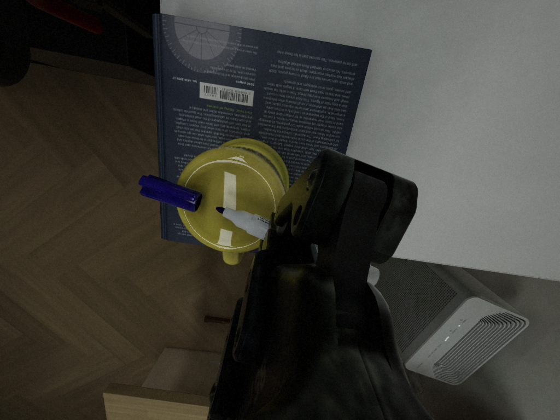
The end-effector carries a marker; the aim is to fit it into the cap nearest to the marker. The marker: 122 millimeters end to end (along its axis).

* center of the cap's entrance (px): [198, 202]
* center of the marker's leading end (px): [215, 207]
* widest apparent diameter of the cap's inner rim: 18 px
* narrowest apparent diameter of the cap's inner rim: 4 px
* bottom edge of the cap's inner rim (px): [195, 211]
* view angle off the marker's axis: 70 degrees
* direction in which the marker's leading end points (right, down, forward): [-0.92, -0.39, 0.08]
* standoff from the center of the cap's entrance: 13.2 mm
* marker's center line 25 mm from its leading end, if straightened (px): [248, 218]

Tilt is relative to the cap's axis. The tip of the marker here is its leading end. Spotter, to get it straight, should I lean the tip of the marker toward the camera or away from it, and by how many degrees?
Toward the camera, 11°

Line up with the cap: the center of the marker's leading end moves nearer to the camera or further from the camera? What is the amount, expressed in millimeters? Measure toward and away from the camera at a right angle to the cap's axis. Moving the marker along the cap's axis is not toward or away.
Hard to tell from this view: somewhere between 5.0 mm nearer and 8.0 mm further. A closer look or another angle would help.

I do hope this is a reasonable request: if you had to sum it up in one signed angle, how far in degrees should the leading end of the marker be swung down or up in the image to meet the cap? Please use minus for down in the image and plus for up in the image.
-5°

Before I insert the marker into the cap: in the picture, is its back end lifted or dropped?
Dropped
